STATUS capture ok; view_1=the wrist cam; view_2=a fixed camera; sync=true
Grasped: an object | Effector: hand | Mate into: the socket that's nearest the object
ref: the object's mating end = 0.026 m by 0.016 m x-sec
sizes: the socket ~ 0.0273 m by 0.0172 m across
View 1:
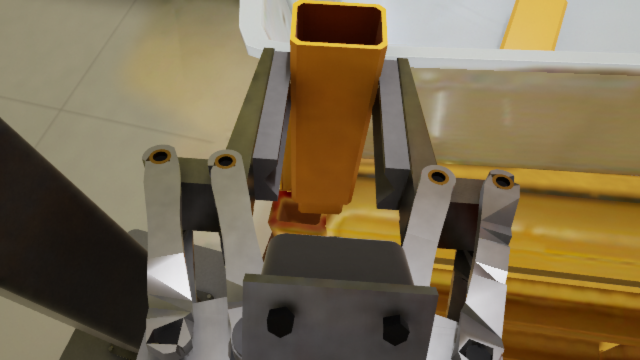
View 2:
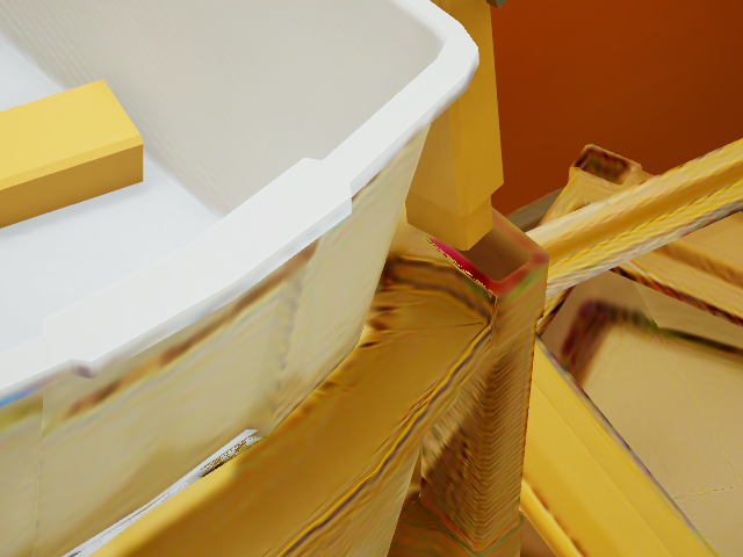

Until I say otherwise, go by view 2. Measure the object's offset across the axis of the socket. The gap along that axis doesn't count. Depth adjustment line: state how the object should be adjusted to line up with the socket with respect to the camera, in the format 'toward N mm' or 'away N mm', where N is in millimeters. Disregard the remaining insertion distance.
toward 5.0 mm

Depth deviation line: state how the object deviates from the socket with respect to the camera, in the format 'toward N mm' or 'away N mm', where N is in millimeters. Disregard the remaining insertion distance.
away 5.0 mm

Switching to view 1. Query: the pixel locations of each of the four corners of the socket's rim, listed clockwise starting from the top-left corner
(280, 195), (323, 200), (319, 225), (275, 220)

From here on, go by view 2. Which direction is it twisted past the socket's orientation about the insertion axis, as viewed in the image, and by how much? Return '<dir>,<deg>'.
counterclockwise,7.7

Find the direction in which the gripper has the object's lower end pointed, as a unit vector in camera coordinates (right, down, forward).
[0.09, 0.71, 0.70]

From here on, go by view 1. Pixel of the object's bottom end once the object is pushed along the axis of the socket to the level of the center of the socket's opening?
(320, 205)

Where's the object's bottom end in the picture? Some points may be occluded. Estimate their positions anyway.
(320, 201)

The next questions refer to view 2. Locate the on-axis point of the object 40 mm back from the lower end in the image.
(440, 130)

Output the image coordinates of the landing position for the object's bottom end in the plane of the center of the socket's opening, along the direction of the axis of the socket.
(449, 232)

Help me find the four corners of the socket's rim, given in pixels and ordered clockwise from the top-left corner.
(438, 236), (477, 209), (535, 257), (497, 284)

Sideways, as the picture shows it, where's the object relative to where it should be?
Too far left

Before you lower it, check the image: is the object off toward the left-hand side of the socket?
Yes

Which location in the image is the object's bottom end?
(449, 222)

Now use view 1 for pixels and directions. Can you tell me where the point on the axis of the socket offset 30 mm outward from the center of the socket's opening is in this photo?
(292, 187)

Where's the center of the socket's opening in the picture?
(299, 210)

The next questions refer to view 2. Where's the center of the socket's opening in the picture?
(487, 246)

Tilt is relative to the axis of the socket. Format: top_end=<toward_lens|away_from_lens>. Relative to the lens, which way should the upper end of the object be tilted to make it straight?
top_end=toward_lens

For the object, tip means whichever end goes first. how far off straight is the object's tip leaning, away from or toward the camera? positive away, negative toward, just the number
-5.0°

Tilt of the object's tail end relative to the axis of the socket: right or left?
left

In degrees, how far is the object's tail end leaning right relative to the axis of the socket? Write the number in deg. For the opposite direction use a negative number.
-6.1

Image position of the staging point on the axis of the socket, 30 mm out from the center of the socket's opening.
(491, 184)
